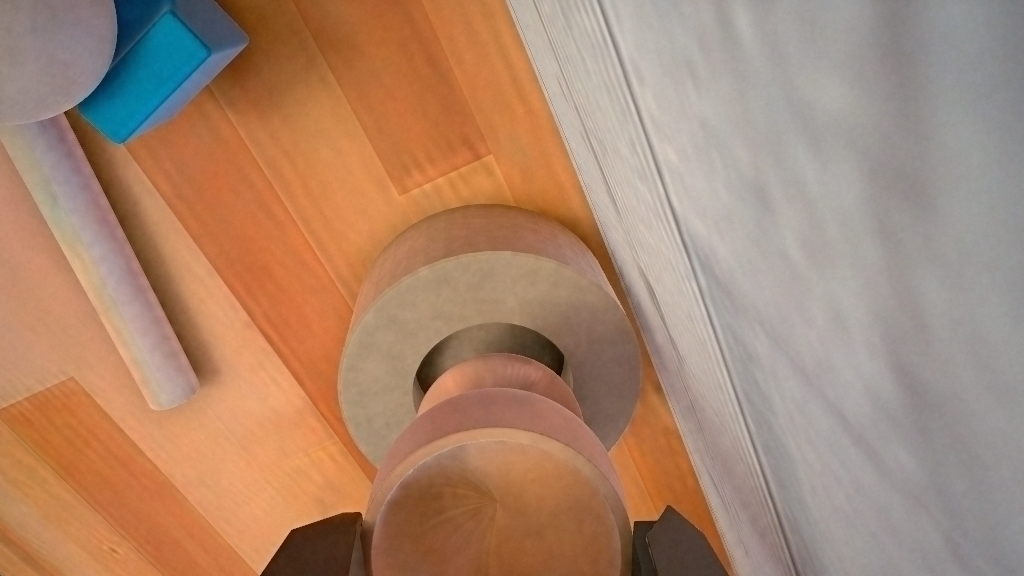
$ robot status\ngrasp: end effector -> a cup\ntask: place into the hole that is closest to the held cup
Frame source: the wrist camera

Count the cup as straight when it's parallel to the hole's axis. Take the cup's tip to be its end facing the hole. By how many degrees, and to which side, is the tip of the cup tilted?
3° to the right
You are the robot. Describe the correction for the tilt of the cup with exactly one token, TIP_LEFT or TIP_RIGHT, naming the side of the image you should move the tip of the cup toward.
TIP_LEFT
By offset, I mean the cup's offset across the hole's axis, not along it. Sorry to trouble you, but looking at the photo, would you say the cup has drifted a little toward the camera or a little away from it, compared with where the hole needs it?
away
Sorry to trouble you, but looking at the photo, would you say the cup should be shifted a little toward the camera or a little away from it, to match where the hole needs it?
toward
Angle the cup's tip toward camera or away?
toward
